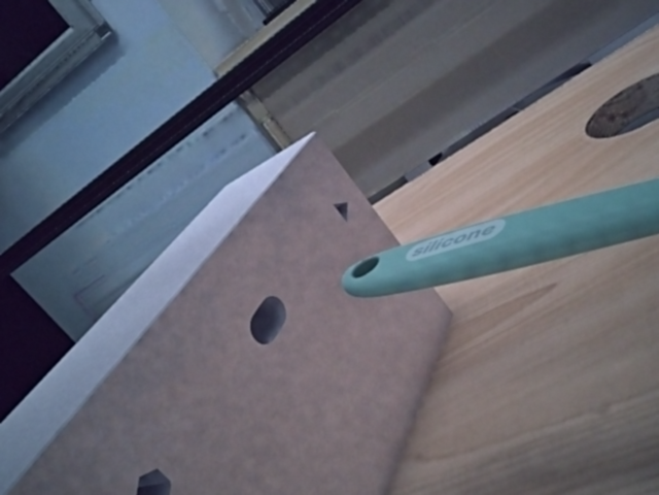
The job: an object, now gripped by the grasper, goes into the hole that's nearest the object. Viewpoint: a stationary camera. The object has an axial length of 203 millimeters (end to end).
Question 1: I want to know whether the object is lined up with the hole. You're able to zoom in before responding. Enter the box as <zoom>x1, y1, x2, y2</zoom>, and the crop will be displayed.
<zoom>180, 80, 570, 470</zoom>
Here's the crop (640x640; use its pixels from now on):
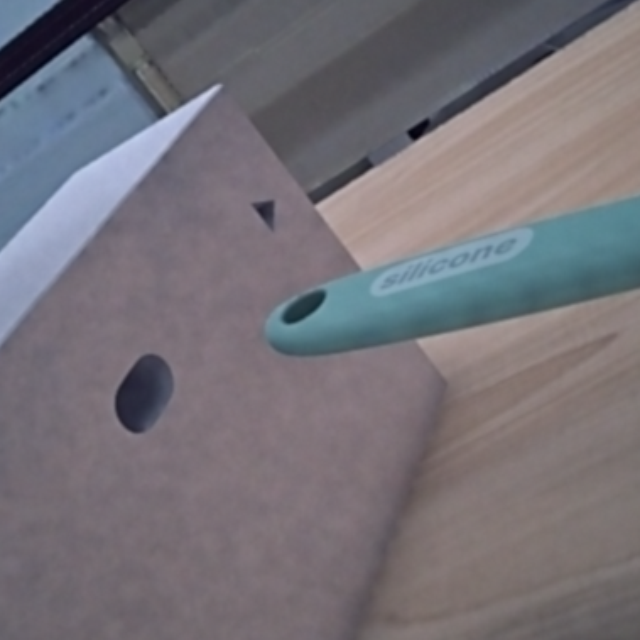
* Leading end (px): [271, 331]
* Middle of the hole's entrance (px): [145, 393]
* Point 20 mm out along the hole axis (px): [229, 361]
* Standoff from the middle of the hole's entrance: 29 mm
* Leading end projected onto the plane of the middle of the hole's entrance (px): [148, 379]
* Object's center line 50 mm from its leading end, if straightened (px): [570, 216]
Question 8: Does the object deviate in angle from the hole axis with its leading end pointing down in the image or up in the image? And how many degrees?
Up, 6 degrees
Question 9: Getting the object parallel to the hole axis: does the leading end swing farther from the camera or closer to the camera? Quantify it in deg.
Farther, 2 degrees
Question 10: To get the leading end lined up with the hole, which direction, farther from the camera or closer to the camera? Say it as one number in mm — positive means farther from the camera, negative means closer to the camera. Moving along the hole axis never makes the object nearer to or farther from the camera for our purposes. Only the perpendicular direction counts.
-2
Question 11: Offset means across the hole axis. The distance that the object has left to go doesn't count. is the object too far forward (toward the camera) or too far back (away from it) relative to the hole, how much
too far back, 2 mm
